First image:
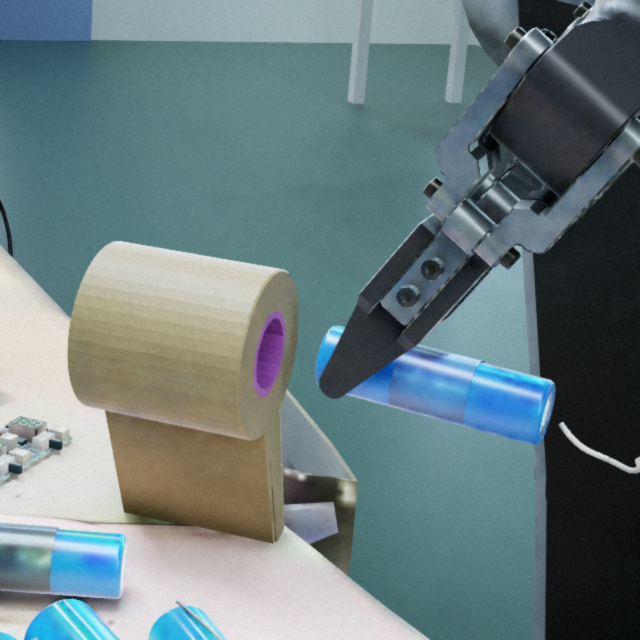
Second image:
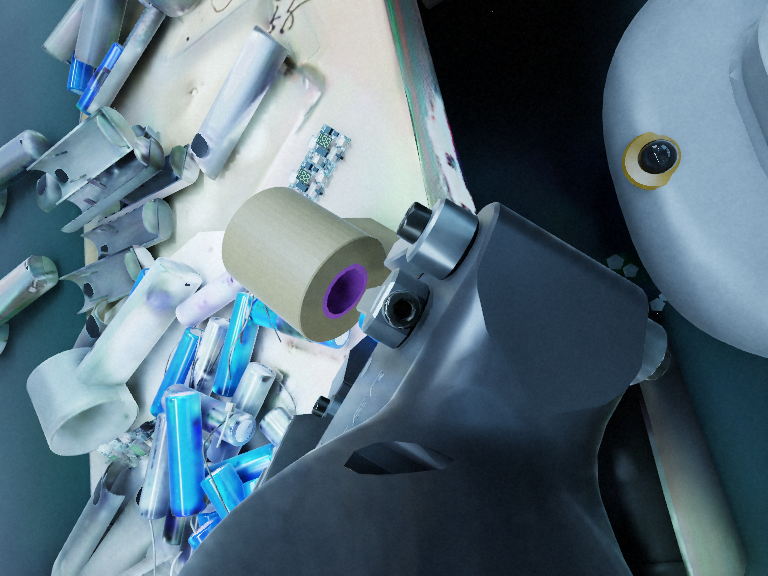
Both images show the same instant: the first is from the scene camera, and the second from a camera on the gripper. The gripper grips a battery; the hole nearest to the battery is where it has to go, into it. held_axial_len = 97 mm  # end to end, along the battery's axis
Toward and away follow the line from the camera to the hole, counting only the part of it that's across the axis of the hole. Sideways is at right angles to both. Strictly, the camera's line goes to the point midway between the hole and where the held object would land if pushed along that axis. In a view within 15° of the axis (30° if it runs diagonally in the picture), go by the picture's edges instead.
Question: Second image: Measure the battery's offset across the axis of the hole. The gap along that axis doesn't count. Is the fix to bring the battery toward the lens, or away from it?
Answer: Away from the lens, 2.7 mm.

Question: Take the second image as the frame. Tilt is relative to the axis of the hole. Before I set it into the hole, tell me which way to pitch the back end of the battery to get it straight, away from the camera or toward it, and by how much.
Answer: Toward the camera by 4°

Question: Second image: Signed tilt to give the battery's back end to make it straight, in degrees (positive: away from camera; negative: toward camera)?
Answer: -4°

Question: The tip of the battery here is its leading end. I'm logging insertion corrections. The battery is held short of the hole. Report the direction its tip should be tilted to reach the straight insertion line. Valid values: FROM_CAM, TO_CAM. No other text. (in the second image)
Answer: FROM_CAM

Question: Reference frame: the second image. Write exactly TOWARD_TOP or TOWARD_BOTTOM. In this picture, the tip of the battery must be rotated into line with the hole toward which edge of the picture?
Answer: TOWARD_BOTTOM

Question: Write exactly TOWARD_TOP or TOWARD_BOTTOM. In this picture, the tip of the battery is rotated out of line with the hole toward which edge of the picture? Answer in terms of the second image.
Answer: TOWARD_TOP

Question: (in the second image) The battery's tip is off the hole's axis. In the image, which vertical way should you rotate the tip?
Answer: Down
